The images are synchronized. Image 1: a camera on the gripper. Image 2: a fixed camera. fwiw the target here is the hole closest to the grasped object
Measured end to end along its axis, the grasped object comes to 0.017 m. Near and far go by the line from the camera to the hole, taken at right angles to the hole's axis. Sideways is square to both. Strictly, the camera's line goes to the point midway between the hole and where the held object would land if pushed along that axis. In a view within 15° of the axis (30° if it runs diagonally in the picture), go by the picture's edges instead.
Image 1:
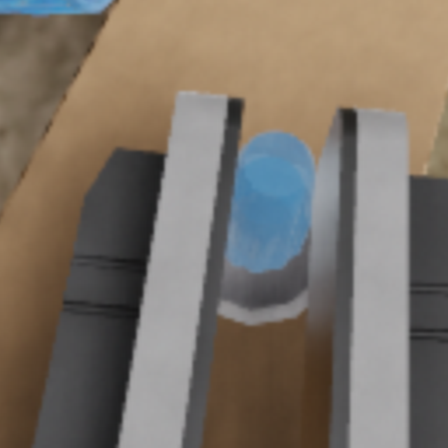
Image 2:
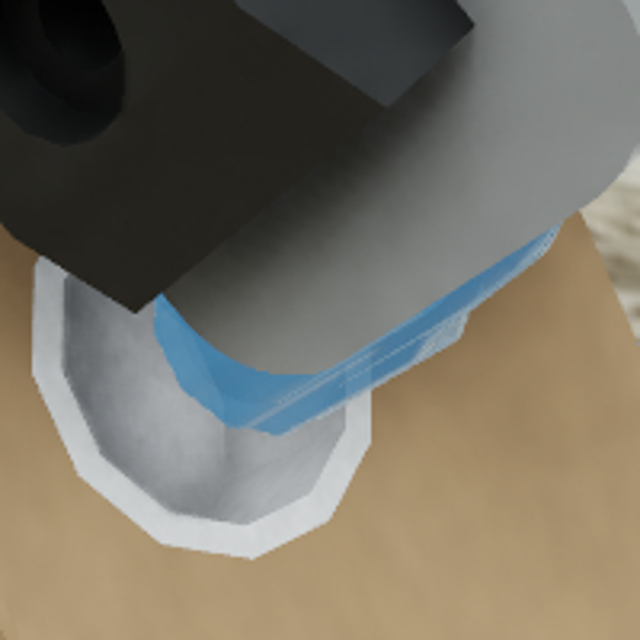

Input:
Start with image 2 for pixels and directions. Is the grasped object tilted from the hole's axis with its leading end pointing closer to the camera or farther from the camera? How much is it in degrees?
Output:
0.0°

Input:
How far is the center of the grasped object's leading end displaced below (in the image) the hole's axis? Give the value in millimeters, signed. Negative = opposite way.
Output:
-0.3

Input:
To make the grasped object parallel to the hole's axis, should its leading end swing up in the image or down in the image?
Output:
up

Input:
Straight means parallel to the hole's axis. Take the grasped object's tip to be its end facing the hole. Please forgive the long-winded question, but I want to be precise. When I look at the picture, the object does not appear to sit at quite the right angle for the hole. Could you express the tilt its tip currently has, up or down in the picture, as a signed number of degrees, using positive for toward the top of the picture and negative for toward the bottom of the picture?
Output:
-3.6°
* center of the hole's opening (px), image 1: (257, 235)
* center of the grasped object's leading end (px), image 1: (259, 225)
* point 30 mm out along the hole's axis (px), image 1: (293, 106)
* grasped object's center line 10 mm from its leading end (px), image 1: (269, 190)
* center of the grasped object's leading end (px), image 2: (247, 327)
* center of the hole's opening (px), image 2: (209, 356)
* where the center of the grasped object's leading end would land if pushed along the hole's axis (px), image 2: (206, 351)
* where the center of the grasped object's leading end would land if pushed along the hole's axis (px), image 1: (256, 237)
